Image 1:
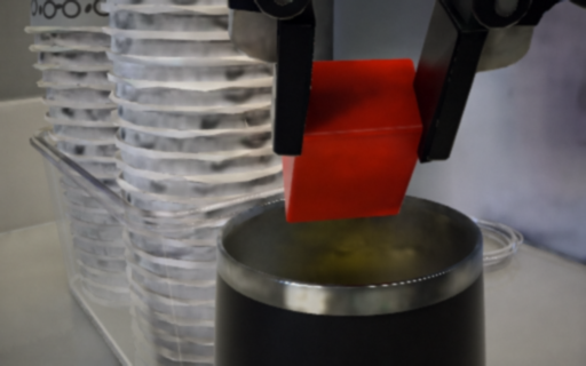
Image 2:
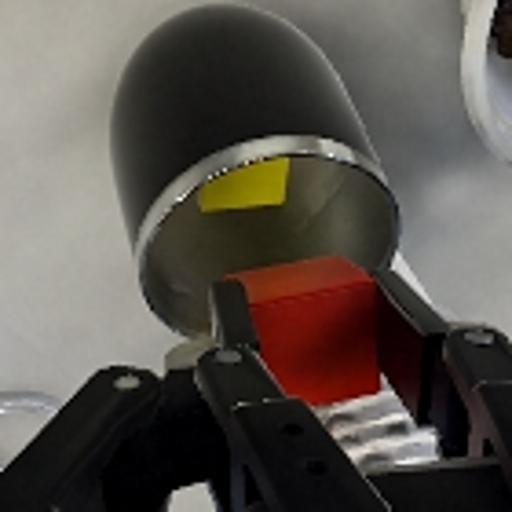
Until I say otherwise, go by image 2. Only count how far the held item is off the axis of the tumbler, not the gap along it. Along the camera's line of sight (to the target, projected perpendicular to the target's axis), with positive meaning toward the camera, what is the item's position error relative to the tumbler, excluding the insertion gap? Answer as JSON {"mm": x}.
{"mm": -8.9}
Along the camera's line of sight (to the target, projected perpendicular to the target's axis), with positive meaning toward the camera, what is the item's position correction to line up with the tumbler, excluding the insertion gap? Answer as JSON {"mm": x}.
{"mm": 8.9}
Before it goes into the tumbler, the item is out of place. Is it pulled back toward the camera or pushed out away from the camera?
Pushed out
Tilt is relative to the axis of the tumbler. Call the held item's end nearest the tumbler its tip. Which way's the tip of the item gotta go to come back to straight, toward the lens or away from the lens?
Toward
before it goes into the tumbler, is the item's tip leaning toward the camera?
no
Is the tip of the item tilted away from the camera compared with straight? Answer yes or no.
yes
